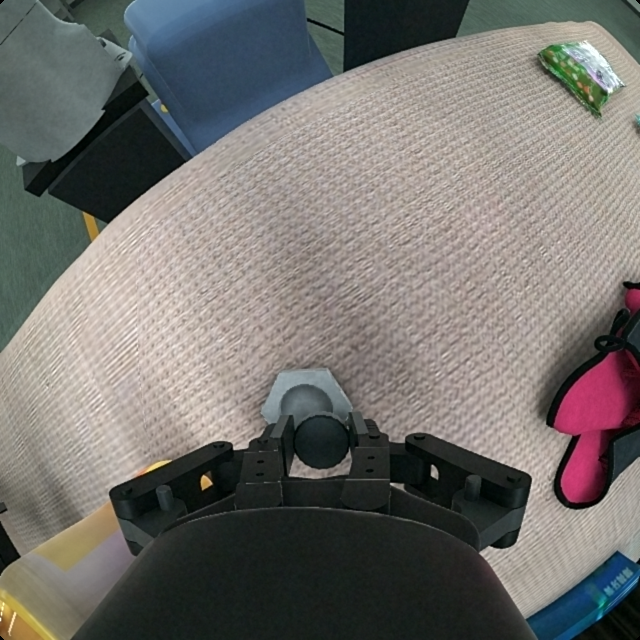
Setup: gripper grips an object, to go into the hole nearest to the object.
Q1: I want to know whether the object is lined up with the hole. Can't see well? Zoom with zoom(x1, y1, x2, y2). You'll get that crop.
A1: zoom(230, 360, 400, 530)
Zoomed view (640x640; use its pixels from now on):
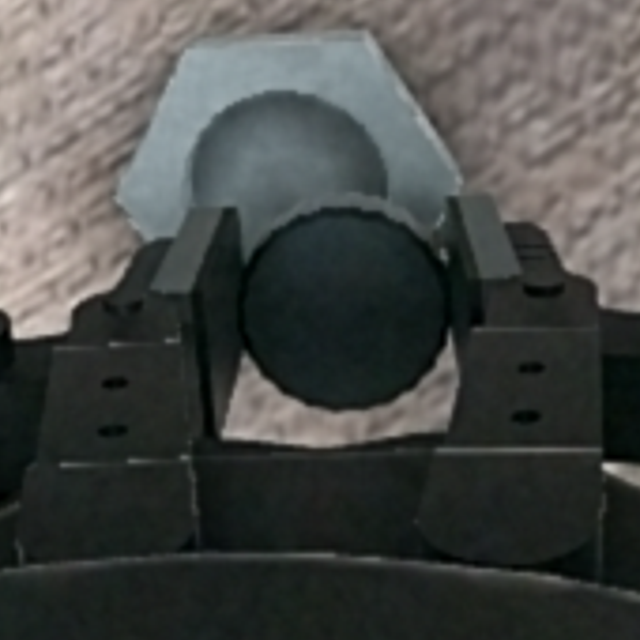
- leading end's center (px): (346, 292)
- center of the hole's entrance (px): (285, 193)
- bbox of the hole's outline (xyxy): [181, 91, 389, 290]
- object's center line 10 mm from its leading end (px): (345, 306)
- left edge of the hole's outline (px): (183, 168)
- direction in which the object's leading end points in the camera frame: [0.03, 0.17, 0.99]
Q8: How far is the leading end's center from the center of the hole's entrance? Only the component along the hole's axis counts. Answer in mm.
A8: Hard to tell when looking along the axis: probably 1 to 21 mm. A look from the side would help.
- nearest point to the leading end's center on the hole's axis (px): (275, 219)
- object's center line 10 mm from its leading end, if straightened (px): (344, 313)
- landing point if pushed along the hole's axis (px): (350, 260)
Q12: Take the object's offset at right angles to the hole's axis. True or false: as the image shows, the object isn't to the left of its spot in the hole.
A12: True
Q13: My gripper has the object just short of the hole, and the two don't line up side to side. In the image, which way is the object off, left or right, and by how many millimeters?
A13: Right, 13.2 mm
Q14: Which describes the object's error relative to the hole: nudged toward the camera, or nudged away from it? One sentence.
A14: It's nudged away from the camera.
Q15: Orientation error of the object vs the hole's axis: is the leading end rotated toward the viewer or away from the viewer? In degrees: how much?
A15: away, 6.9°
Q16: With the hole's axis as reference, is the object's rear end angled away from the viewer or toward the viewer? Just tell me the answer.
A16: toward
